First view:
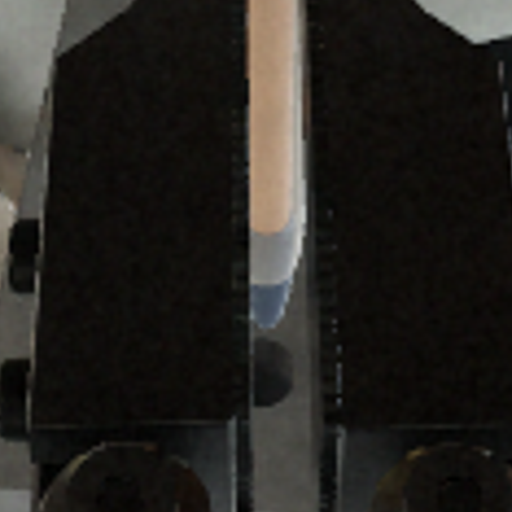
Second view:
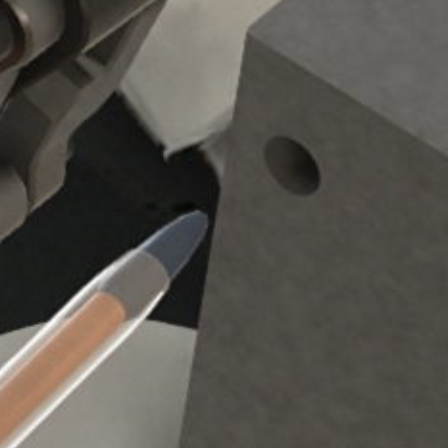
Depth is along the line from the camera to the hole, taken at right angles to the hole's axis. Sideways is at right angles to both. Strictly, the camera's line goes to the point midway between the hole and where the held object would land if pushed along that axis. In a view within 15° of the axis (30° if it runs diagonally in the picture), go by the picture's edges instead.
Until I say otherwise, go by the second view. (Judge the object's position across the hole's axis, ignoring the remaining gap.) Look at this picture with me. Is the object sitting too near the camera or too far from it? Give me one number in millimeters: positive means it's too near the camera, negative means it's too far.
+3 mm
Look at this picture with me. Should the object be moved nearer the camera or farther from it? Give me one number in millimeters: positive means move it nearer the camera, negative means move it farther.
-3 mm
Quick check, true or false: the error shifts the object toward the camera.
True
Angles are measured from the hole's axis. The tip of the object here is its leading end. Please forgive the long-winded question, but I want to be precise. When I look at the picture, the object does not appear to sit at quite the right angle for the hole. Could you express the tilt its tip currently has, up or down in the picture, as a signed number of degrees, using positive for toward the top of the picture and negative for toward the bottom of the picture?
+3°
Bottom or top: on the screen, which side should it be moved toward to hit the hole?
bottom
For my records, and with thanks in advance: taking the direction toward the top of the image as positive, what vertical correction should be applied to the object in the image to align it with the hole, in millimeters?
-2 mm
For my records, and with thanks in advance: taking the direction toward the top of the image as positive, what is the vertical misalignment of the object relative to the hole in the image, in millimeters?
+2 mm
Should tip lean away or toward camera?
away
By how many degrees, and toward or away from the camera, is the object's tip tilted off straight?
4 degrees, toward the camera.
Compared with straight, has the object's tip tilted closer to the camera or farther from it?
Closer to the camera.
